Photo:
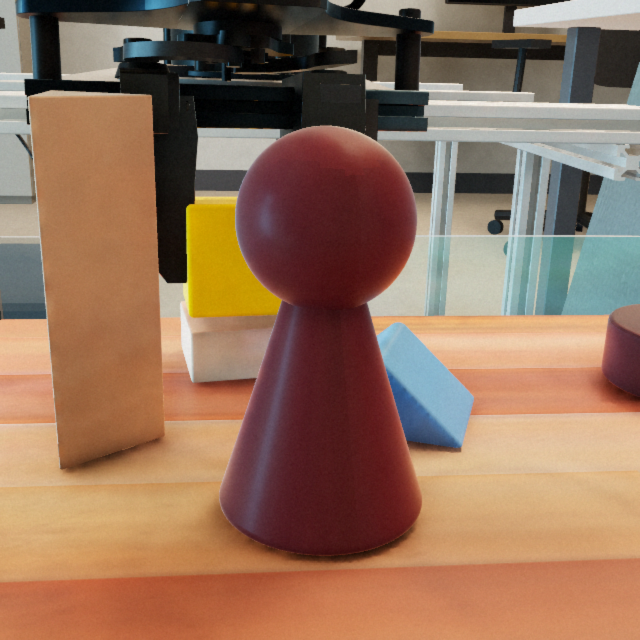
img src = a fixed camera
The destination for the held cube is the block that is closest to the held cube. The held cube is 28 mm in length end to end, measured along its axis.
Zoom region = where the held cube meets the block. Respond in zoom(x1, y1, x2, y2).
zoom(140, 220, 340, 420)
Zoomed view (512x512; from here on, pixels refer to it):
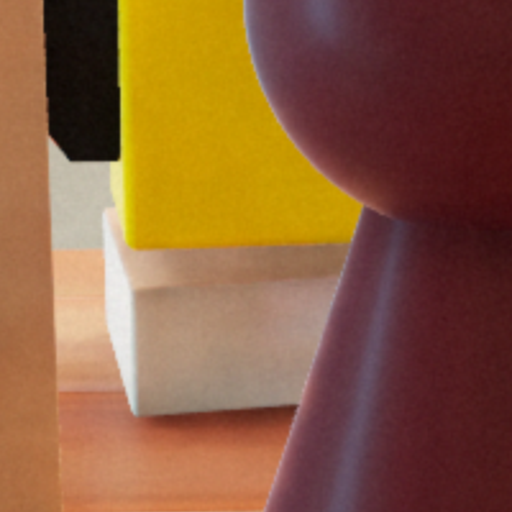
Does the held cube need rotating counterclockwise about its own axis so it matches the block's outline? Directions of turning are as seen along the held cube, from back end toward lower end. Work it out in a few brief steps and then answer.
Across its lower end, its midline runs from (117, 223) to (385, 215)
Matched to the block, that would run from (118, 225) to (384, 214)
So it's rolled about 3° clockwise
=> yes
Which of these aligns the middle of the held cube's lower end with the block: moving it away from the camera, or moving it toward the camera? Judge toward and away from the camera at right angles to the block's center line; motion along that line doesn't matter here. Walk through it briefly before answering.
Lower end at (253, 219), block at (246, 237)
Gap along the axis ≈ 3.6 mm
Pushed straight on, it lands at (253, 251)
Its miss has a component of 14.0 px toward the camera
Scale that way ≈ 2.87 px/mm
Offset = 14.0 / 2.87 = 4.9 mm
=> away
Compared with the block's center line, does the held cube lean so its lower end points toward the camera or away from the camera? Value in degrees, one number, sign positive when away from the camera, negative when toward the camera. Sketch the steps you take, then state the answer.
If it were straight, the held cube would be seen about 73° from end-on
It's seen about 78° from end-on
Its back end leans 78 - 73 = 5° away from the camera, so its lower end points toward the camera
=> -5
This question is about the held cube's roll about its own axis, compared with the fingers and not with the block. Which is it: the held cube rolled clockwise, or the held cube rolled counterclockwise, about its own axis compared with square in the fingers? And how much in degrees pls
2° clockwise
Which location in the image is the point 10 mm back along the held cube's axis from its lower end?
(252, 125)
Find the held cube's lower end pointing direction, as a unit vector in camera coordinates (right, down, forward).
[-0.01, 0.98, 0.22]
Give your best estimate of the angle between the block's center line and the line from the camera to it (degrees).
72
